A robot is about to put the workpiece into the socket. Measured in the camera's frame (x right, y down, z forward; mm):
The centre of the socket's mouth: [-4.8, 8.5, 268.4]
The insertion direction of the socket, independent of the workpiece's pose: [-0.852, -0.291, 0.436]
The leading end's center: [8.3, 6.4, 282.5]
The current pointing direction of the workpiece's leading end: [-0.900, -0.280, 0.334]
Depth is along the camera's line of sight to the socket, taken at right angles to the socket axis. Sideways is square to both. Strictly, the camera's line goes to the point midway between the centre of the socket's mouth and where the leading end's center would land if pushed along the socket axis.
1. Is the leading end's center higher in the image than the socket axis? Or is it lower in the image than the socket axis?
higher
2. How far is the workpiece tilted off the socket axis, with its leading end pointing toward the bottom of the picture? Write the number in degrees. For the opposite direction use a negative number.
+2
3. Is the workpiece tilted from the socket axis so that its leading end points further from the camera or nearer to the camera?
nearer
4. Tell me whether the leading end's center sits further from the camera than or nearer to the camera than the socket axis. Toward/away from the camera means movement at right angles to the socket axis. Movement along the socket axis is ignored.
further
